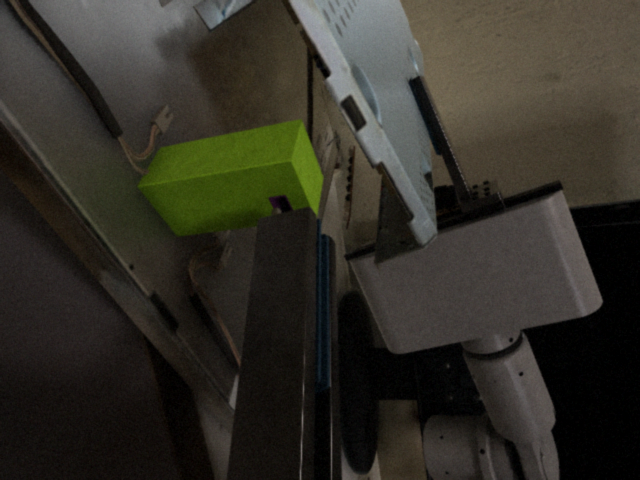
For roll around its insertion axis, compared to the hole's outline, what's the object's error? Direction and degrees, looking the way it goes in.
Counterclockwise 16°
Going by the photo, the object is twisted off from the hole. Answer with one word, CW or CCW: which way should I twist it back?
CW
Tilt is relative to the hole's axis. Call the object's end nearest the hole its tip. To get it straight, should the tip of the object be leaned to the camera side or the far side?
Lean it 7° to the far side.
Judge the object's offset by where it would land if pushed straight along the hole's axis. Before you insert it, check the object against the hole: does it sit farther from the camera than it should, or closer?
Closer
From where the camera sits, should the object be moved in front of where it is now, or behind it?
behind
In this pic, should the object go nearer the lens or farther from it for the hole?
Farther
